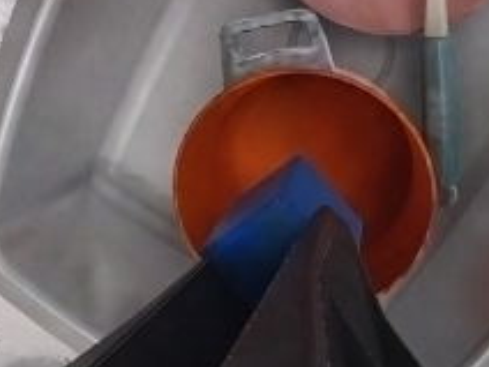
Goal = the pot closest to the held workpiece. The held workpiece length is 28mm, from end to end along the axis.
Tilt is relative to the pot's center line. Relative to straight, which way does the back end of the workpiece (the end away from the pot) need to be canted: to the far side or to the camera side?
Camera side
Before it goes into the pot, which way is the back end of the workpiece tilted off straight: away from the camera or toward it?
The back end is tilted 8° away from the camera.
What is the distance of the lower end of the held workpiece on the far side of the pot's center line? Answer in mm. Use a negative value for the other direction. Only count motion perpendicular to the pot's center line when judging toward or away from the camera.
-1
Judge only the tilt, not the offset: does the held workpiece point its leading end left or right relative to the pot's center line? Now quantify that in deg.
Right, 1°
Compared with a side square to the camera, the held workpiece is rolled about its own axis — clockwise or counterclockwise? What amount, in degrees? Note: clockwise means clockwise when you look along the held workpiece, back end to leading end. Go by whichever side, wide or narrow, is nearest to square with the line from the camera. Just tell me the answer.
Clockwise, 31°
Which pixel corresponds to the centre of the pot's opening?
[300, 205]
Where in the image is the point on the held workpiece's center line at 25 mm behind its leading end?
[277, 263]
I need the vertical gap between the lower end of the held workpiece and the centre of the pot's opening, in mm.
9 mm
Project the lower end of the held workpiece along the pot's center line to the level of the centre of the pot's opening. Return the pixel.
[300, 201]
